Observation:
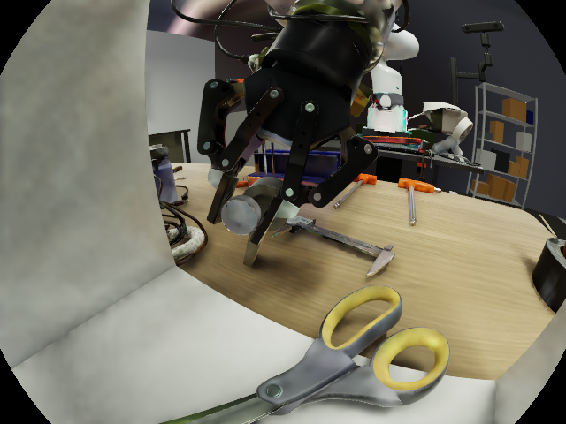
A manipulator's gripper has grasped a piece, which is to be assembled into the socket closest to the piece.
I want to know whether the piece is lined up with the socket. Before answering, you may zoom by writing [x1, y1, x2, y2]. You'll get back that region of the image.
[190, 130, 290, 230]
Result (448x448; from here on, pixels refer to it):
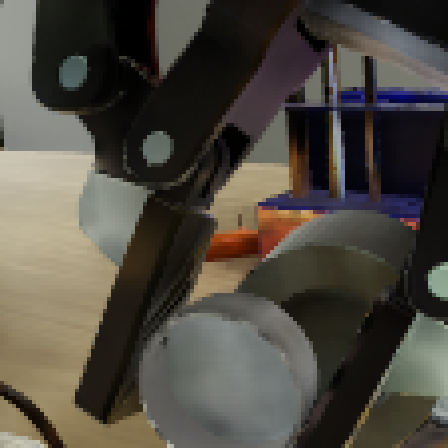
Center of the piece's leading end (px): (241, 368)
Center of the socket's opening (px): (329, 356)
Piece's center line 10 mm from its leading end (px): (220, 392)
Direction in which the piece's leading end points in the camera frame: [0.16, -0.38, 0.91]
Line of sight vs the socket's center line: 27°
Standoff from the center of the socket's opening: 34.2 mm
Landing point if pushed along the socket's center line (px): (297, 301)
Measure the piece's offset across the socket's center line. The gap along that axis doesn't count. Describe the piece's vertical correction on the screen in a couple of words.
Move it down
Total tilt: 0°
